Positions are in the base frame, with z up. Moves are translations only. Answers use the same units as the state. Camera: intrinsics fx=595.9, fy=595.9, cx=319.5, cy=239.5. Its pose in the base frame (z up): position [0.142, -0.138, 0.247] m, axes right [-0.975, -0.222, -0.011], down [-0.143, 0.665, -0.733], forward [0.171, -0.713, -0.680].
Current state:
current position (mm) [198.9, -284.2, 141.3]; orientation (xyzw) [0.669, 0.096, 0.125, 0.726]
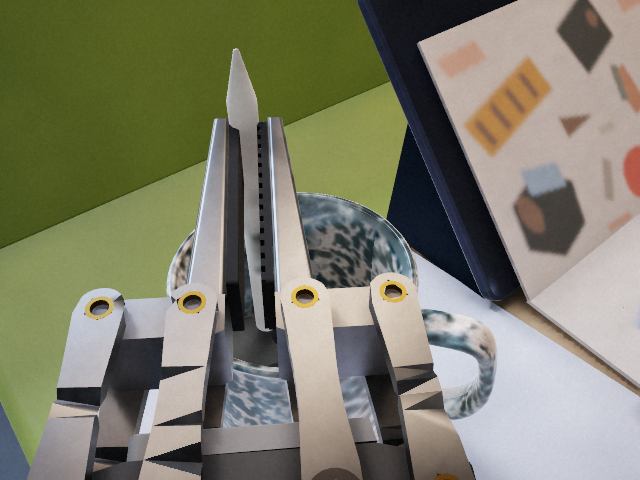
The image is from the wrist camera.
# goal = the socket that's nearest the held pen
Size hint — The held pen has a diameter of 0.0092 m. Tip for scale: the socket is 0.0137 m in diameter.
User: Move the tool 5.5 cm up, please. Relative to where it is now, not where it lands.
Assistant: [0.0, 0.0, 55.0]
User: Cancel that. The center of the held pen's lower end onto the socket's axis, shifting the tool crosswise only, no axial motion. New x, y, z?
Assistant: [189.6, -282.9, 141.3]
